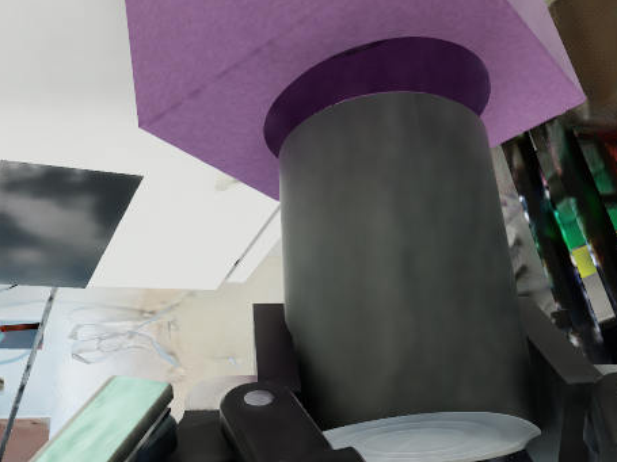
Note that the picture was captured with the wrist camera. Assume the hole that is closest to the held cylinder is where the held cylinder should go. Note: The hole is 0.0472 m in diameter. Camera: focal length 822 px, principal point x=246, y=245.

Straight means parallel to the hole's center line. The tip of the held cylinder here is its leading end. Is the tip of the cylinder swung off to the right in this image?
Yes.
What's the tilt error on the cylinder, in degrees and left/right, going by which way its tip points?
7° right
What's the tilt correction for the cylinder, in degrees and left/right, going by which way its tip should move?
7° left
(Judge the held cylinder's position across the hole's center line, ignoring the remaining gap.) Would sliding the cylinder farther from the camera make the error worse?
Yes
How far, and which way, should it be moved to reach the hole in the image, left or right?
1.0 mm right
